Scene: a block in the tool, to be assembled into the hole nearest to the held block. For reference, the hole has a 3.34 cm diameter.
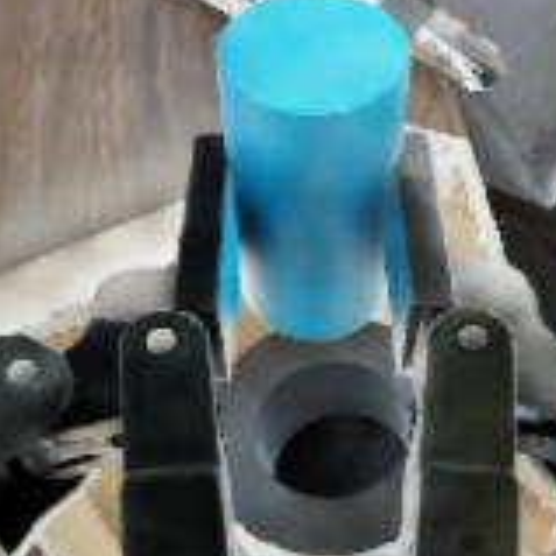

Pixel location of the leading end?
(314, 280)

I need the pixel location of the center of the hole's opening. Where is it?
(331, 427)

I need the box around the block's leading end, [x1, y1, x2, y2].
[242, 224, 387, 342]

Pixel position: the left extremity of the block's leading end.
(242, 291)

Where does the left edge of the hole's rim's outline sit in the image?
(255, 442)

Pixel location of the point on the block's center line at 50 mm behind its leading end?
(313, 93)

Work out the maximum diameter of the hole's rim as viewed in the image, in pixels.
155 px

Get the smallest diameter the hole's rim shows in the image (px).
135 px

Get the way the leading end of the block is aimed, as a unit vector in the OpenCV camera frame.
[0.00, 0.72, 0.69]

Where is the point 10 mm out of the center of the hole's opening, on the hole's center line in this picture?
(326, 406)

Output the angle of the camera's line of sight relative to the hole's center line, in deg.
27°

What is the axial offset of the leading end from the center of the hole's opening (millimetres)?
29.5 mm

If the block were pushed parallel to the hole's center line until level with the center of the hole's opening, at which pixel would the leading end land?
(330, 356)

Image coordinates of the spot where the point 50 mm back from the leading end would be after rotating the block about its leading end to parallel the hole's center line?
(277, 92)

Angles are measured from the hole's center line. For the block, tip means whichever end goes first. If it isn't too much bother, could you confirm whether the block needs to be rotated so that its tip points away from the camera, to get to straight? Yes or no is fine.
No

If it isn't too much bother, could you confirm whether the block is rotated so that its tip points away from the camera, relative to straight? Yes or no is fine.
Yes

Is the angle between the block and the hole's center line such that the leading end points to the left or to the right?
Left

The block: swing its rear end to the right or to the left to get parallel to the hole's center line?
Left

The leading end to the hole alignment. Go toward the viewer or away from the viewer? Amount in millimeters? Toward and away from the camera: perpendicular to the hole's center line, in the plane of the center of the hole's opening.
Toward, 17.9 mm

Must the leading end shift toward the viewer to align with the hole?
Yes
